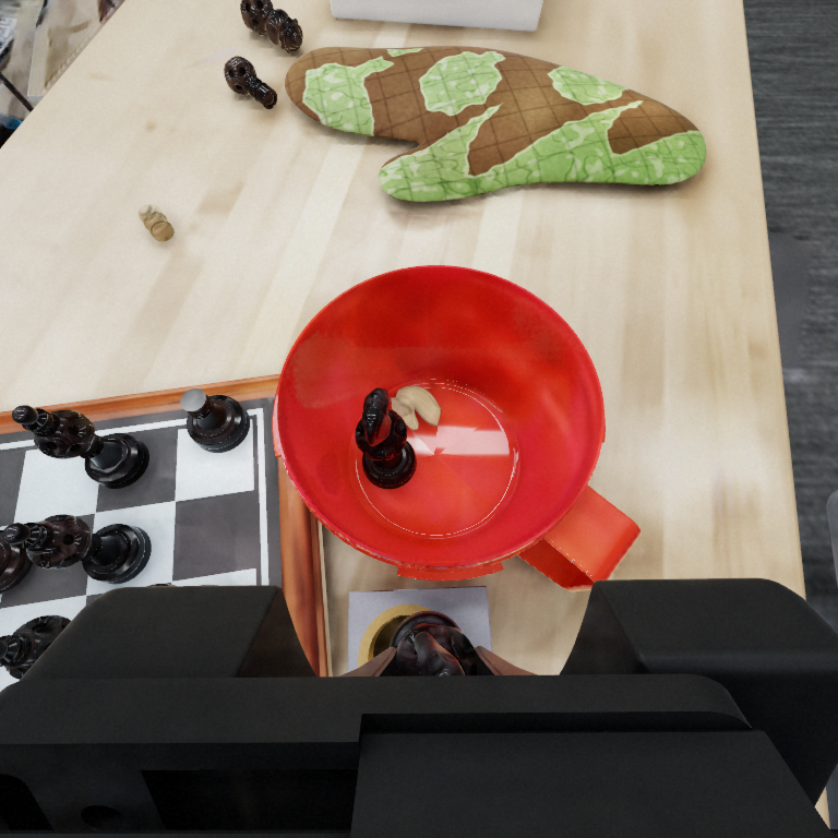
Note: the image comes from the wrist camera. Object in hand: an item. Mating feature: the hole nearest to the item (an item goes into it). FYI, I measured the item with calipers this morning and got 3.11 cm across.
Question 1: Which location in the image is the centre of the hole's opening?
(408, 658)

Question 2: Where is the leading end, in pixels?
(428, 653)

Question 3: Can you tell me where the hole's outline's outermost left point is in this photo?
(367, 658)

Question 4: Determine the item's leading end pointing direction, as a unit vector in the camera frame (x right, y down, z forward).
[-0.02, 0.37, 0.93]

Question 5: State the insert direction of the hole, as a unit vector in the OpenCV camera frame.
[0.00, 0.40, 0.92]

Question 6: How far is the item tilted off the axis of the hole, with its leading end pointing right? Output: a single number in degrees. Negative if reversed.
-1.3

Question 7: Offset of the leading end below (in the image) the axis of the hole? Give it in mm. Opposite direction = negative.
-1.8

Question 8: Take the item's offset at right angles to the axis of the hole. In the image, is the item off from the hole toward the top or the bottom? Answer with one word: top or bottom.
top

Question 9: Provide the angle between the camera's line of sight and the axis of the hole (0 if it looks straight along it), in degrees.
4.1

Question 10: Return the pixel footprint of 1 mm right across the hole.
2.5

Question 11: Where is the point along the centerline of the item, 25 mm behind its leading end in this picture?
(431, 660)

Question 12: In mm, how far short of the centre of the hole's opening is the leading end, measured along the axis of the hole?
Unclear from nearly end-on: roughly 0 to 20 mm. A side view would settle it.

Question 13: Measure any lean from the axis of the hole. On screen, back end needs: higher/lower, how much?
Higher, 1.6°

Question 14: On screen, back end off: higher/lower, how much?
Lower, 1.6°

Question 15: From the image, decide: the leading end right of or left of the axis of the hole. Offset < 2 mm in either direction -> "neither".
right

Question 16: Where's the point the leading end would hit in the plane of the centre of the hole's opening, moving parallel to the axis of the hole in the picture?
(428, 653)
